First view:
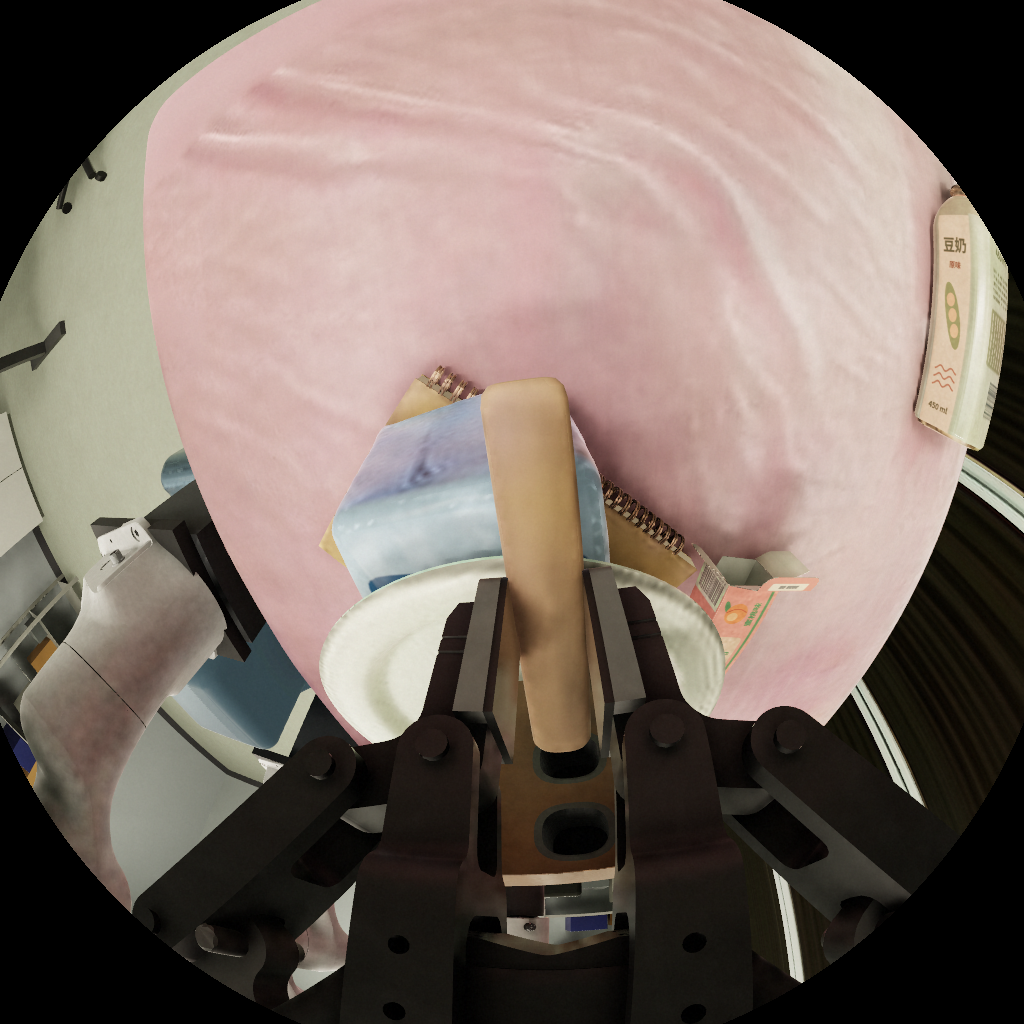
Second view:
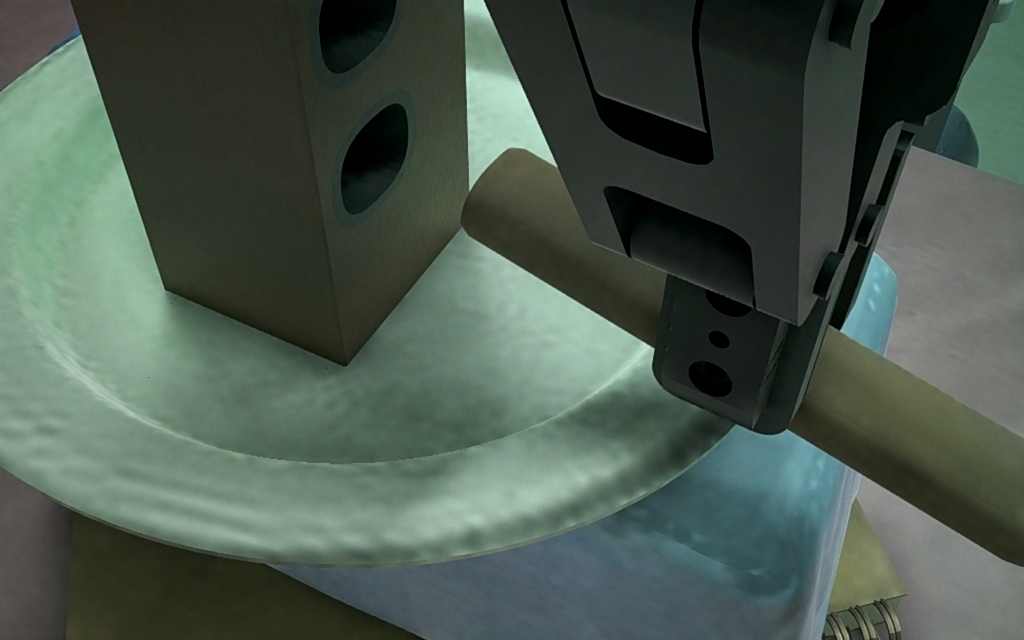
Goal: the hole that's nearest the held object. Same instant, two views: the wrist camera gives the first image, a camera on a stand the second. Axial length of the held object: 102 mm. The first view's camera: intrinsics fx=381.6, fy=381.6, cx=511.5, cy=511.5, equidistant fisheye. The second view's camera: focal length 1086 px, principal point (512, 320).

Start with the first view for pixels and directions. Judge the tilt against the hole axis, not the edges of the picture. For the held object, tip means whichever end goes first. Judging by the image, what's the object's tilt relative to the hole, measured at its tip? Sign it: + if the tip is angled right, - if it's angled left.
-5°
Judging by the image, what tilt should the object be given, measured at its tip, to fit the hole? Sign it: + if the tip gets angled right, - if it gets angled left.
5°
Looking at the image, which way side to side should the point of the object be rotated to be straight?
Right
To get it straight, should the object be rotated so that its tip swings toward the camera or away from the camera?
Away from the camera
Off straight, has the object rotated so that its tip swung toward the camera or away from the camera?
Toward the camera
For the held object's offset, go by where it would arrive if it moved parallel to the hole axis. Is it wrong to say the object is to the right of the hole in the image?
Yes
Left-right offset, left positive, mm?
1 mm
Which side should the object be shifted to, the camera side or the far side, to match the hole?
The far side, 2 mm.
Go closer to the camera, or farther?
Farther.
